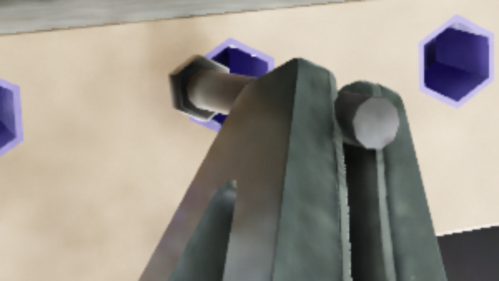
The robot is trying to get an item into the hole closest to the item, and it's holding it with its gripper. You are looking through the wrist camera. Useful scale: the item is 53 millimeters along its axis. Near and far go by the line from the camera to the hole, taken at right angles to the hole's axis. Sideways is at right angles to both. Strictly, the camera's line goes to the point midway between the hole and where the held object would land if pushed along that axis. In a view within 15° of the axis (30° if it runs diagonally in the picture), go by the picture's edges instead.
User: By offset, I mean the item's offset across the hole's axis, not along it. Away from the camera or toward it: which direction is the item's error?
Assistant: Toward the camera.
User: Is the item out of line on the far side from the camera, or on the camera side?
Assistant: On the camera side, 7 mm.
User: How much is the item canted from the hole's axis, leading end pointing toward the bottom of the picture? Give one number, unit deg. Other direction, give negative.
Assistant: 6
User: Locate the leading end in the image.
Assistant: (194, 86)
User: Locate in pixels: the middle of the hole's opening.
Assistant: (232, 88)
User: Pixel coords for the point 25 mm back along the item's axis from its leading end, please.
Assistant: (266, 101)
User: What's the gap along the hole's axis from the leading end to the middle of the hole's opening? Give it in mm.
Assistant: 3 mm
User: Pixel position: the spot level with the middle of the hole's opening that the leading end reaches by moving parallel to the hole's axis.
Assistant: (187, 83)
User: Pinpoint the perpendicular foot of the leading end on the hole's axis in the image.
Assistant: (240, 92)
